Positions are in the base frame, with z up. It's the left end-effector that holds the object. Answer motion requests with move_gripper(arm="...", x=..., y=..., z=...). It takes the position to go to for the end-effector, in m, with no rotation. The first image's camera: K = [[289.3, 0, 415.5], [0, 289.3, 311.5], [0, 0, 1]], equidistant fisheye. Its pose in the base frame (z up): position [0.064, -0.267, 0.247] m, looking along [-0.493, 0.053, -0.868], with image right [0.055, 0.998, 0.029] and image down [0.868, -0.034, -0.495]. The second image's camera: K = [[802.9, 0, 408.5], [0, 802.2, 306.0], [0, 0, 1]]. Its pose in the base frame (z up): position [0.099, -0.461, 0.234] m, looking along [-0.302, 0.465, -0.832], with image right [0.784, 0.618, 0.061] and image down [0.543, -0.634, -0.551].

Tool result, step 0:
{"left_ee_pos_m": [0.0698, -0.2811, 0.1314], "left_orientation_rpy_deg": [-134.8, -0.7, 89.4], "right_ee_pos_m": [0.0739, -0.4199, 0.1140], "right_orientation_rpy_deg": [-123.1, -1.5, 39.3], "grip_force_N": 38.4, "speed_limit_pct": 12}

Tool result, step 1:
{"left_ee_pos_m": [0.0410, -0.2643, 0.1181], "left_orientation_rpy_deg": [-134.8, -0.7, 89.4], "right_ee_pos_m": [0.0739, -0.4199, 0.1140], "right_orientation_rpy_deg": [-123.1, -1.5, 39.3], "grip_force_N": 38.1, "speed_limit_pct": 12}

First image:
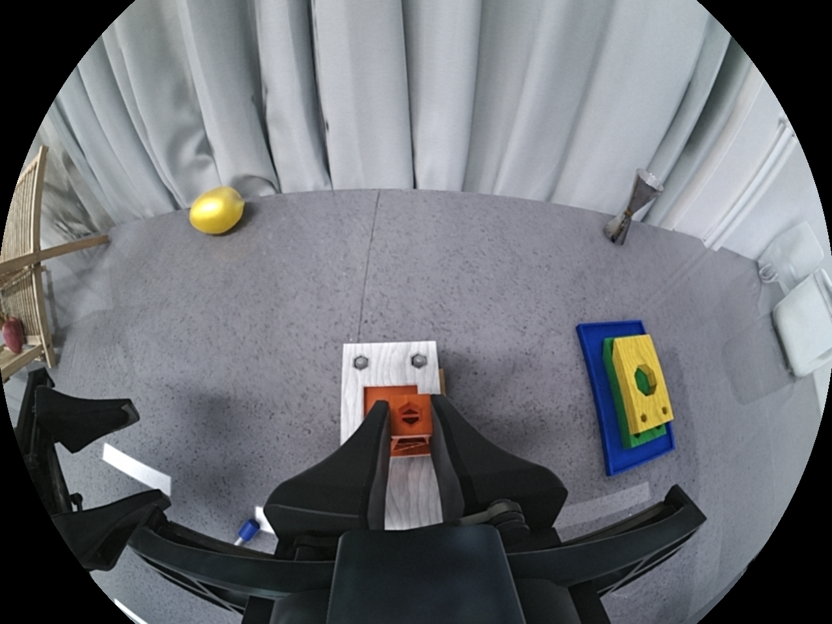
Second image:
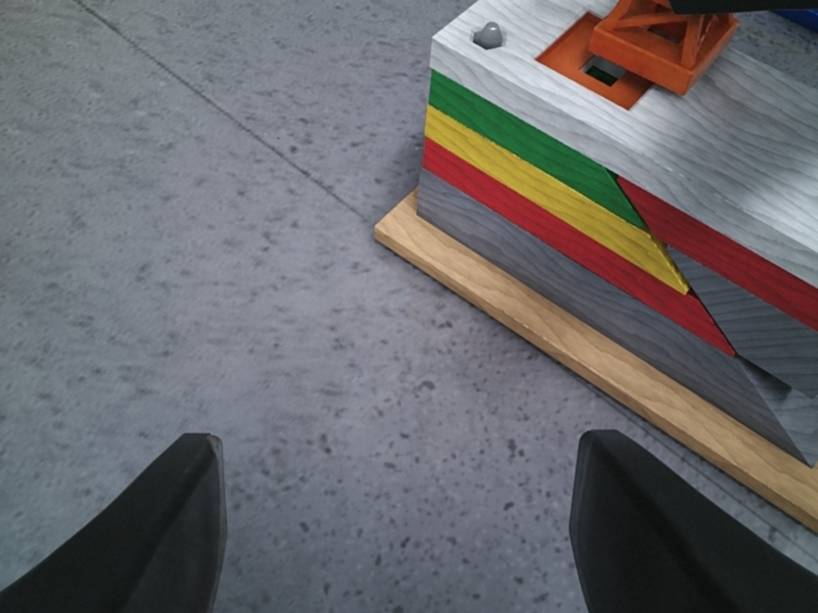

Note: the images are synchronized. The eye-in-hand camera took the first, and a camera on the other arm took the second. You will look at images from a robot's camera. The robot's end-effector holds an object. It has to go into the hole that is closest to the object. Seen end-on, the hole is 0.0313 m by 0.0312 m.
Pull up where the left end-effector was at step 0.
[0.0698, -0.2811, 0.1314]
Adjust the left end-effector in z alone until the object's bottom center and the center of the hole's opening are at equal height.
move_gripper(arm="left", x=0.0410, y=-0.2643, z=0.1161)
